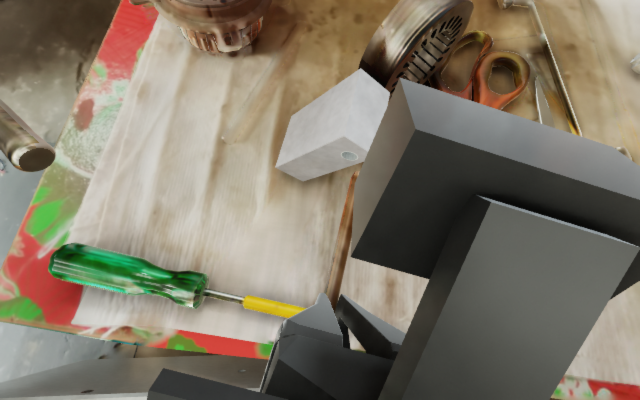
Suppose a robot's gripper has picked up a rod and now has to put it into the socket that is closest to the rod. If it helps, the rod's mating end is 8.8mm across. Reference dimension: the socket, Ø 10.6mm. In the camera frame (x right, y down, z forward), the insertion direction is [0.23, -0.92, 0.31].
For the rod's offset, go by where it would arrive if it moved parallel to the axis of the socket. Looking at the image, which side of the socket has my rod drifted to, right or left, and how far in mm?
Right, 8.4 mm
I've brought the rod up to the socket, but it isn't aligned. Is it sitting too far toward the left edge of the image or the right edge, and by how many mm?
The right edge, 8.4 mm
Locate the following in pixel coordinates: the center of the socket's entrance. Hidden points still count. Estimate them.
(349, 156)
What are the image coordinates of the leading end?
(358, 173)
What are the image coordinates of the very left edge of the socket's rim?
(341, 154)
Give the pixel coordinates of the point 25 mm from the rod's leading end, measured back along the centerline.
(350, 208)
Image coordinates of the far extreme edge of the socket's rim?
(348, 159)
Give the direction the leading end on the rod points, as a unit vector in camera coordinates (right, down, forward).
[0.24, -0.92, 0.32]
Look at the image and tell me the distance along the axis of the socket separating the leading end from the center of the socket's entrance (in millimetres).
9.9
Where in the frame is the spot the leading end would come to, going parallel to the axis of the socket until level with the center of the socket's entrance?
(361, 160)
